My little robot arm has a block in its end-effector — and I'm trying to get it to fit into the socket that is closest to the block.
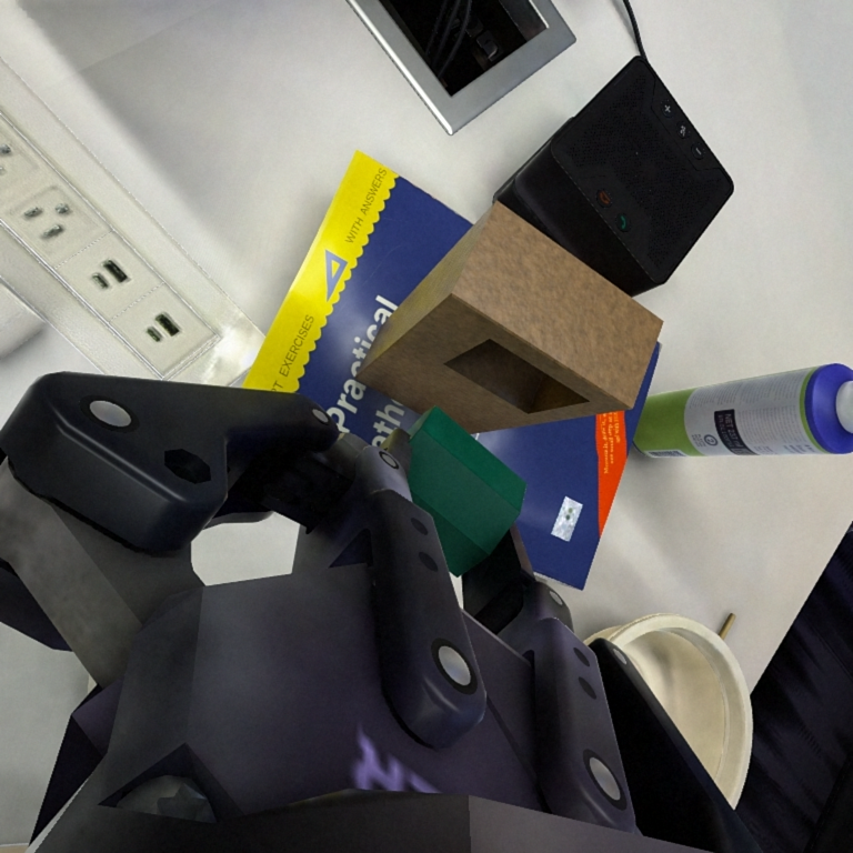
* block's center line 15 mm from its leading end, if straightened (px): [457, 486]
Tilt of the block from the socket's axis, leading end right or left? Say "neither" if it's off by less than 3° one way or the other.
right
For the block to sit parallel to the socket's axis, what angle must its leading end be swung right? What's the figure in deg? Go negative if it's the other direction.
-14
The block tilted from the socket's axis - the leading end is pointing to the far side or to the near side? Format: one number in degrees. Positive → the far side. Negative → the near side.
0
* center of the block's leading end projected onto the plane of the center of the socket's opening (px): [507, 372]
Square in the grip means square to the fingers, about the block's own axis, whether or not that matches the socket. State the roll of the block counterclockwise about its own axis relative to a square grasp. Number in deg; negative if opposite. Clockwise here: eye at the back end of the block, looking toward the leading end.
3
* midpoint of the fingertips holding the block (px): [436, 496]
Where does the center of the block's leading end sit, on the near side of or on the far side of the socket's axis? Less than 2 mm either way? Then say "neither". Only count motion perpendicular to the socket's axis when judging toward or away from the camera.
near side
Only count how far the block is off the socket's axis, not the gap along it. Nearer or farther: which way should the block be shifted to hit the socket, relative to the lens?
Farther
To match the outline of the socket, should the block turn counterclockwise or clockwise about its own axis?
clockwise
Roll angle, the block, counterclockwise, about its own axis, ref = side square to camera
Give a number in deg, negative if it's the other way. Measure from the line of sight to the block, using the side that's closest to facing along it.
-11
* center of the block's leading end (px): [475, 446]
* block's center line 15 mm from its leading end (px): [447, 480]
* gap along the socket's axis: 29 mm
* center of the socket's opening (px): [511, 381]
